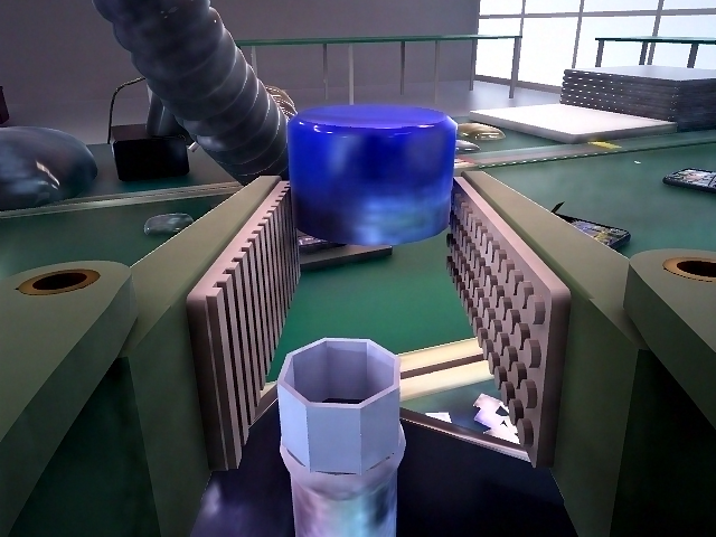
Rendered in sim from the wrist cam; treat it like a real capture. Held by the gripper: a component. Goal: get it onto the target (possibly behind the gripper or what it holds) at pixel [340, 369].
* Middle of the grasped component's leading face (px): [370, 216]
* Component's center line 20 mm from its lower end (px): [371, 122]
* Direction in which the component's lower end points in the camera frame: [0.00, 0.91, 0.41]
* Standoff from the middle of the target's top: 33.0 mm
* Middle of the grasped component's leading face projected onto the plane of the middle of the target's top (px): [370, 346]
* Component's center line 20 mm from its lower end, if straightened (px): [369, 122]
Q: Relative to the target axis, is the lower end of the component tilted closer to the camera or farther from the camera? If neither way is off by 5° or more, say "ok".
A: ok
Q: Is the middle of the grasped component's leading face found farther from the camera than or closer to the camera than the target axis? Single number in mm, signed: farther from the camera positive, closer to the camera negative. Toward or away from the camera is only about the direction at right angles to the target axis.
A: 9.5
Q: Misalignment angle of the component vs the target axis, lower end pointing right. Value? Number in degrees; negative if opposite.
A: -1.1
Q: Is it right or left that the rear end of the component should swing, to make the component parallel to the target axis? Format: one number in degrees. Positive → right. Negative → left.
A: -1.1
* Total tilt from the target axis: 1.1°
